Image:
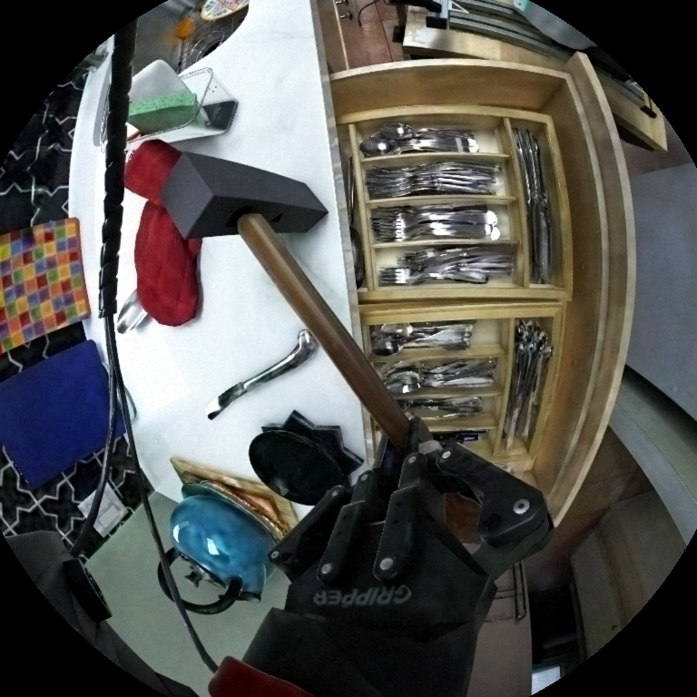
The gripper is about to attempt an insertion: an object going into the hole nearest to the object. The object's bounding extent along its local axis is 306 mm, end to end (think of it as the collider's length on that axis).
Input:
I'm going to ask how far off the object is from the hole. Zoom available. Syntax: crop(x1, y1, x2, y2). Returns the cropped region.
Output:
crop(200, 180, 300, 280)
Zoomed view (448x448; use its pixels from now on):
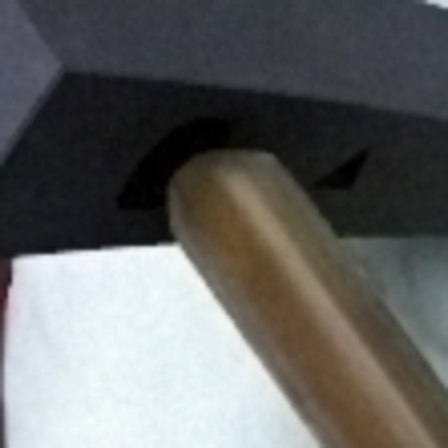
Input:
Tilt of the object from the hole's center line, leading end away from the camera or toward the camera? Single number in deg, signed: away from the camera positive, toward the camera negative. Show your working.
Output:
If it were straight, the object would be seen about 63° from end-on
It's seen about 64° from end-on
Its tail end leans 64 - 63 = 1° away from the camera, so its leading end points toward the camera
So: -1
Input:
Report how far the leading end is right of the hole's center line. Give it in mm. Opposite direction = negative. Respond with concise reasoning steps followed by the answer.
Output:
Leading end at [206, 173], hole at [173, 165]
Gap along the axis ≈ 2.6 mm
Pushed straight in, it lands at [197, 159]
Its miss has a component of 22.2 px right
Scale that way ≈ 7.79 px/mm
Offset = 22.2 / 7.79 = 2.8 mm
So: +2.8
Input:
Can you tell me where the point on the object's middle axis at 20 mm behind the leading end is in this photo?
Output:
[287, 285]
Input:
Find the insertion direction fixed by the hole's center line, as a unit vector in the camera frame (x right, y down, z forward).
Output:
[-0.59, -0.80, -0.14]
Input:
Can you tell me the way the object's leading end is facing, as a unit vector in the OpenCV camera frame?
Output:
[-0.58, -0.80, -0.16]
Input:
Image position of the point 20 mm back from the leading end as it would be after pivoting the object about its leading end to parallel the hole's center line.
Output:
[287, 283]
